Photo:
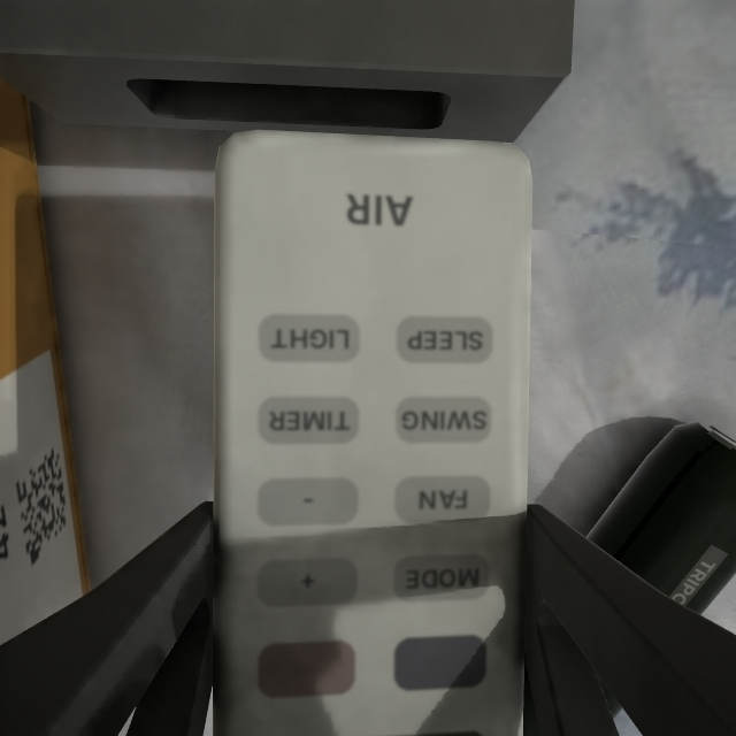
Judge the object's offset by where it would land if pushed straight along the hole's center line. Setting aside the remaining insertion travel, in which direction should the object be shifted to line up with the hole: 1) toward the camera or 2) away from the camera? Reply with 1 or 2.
2
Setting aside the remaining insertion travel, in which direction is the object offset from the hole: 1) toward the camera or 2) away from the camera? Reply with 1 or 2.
1
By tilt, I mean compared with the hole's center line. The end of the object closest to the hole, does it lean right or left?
It leans left.
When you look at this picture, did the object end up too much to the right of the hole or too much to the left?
right
